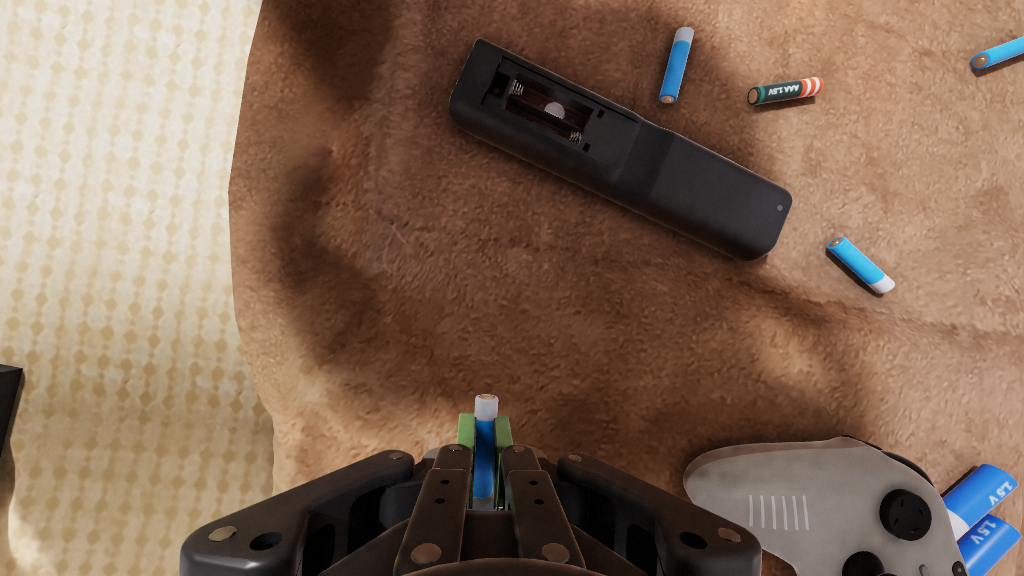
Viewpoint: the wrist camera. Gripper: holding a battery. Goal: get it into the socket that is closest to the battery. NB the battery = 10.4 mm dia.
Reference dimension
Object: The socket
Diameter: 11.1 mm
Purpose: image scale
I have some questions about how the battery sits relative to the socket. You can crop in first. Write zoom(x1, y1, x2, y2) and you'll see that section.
zoom(440, 400, 550, 510)
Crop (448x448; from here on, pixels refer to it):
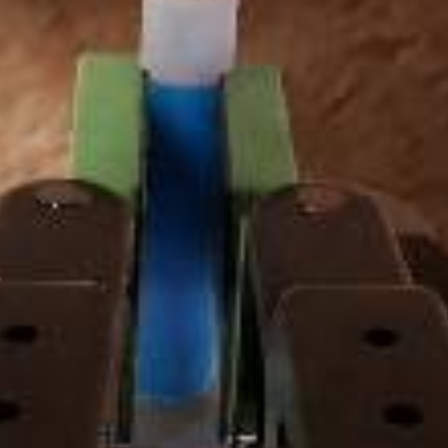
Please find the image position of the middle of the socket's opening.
(166, 412)
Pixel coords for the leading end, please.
(167, 387)
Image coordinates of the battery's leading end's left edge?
(121, 386)
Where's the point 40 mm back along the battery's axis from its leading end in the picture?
(188, 26)
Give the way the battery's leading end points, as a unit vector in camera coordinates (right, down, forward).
[-0.06, 1.00, -0.02]
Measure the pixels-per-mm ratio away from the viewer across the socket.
5.1
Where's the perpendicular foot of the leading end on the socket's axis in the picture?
(166, 403)
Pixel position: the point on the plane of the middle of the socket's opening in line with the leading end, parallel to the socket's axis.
(166, 396)
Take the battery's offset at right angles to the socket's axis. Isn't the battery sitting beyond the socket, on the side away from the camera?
Yes
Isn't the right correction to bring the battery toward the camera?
Yes
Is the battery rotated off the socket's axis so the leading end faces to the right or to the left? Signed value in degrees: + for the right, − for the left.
1.1
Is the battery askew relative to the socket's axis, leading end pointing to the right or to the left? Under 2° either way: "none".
none
